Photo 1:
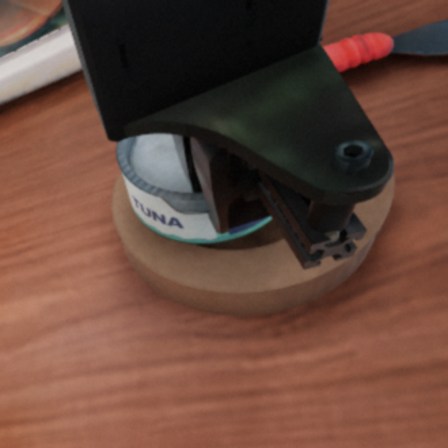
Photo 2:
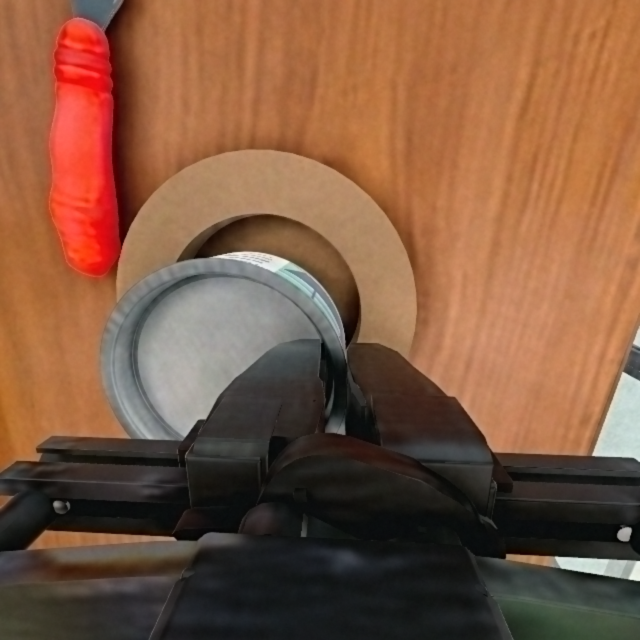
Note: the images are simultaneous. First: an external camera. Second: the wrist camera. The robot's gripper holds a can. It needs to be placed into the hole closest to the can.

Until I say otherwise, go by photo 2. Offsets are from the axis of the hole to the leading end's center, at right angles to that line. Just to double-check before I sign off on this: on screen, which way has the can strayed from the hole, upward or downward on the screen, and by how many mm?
Downward, 10.1 mm
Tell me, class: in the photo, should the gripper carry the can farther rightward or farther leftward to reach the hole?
It should carry it farther rightward.
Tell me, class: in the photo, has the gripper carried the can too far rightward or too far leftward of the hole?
It has carried it too far leftward.
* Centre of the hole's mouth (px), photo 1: (233, 182)
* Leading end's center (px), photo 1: (205, 183)
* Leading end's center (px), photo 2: (252, 344)
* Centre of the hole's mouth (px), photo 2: (262, 315)
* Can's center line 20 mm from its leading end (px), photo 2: (235, 367)
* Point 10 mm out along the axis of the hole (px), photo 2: (255, 324)
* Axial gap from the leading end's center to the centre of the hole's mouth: 1.9 mm
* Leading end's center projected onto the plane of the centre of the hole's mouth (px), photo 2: (254, 342)
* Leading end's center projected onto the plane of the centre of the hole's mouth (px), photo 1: (206, 185)
